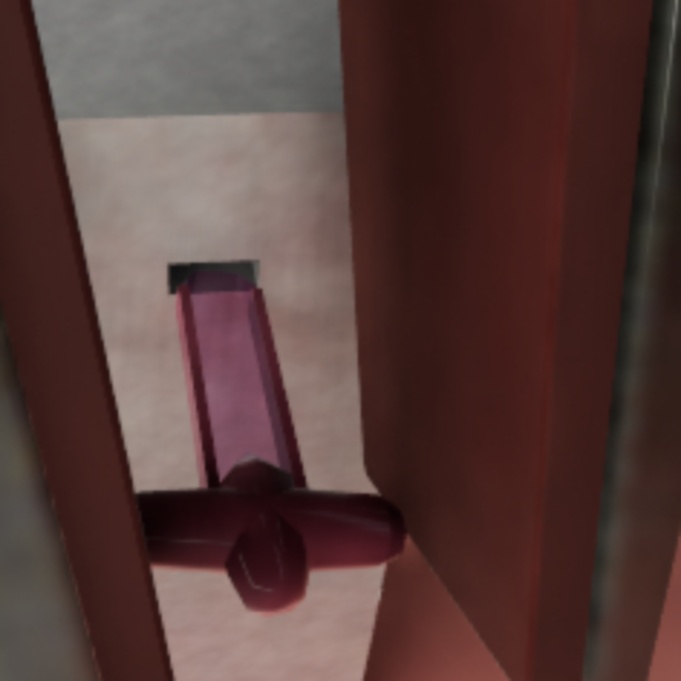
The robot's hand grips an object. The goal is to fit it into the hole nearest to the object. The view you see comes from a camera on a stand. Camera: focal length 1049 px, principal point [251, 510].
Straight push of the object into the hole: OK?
Not yet. Turn the object 7 degrees counterclockwise, as seen from its back end. Then slide it straight in.
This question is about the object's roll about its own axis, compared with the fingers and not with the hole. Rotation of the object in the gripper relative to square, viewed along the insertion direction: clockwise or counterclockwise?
Clockwise
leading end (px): [215, 282]
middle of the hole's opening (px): [213, 277]
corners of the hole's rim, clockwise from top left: [167, 263], [259, 259], [258, 290], [168, 294]
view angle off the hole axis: 36 degrees
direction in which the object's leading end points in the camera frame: [-0.13, -0.74, 0.66]
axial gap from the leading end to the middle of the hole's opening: 0.8 mm
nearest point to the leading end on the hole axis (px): [214, 283]
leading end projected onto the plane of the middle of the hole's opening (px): [214, 276]
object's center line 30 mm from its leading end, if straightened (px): [263, 590]
